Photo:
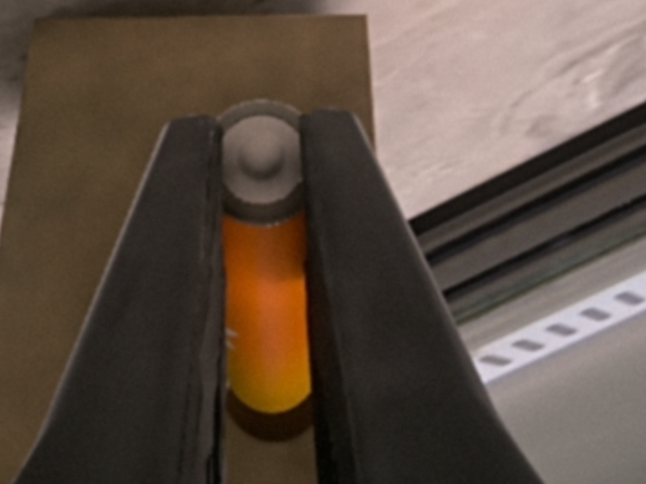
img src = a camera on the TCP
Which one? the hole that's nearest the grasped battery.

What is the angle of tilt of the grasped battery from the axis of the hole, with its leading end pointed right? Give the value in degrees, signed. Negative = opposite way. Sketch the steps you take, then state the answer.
Leading end at (271, 358)
30 mm back along its center line: (265, 230)
If it were straight, that would be at (261, 257)
The difference has a component of 3.6 px right
At about 11.39 px/mm, that's 3.6 / 11.39 = 0.3 mm
Its tail end leans asin(0.3 / 30) = 1° that way, so its leading end points left
Answer: -1
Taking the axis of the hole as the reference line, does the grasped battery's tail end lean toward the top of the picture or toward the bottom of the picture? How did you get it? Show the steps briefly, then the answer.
Leading end at (271, 358)
30 mm back along its center line: (265, 230)
If it were straight, that would be at (261, 257)
The difference has a component of 28.0 px toward the top of the picture
At about 12.35 px/mm, that's 28.0 / 12.35 = 2.3 mm
Its tail end leans asin(2.3 / 30) = 4° that way, so its leading end points toward the bottom of the picture
Answer: Up
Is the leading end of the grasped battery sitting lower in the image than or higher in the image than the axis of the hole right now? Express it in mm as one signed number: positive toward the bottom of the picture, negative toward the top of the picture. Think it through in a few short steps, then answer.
Leading end at (271, 358), hole at (274, 375)
Gap along the axis ≈ 4.3 mm
Pushed straight in, it lands at (273, 369)
Its miss has a component of 5.4 px toward the top of the picture
Scale that way ≈ 10.87 px/mm
Offset = 5.4 / 10.87 = 0.5 mm
Answer: -0.5
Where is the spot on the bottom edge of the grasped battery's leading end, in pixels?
(272, 415)
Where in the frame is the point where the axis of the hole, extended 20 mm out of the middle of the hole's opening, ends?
(268, 316)
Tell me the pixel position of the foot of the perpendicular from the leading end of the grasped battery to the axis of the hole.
(273, 363)
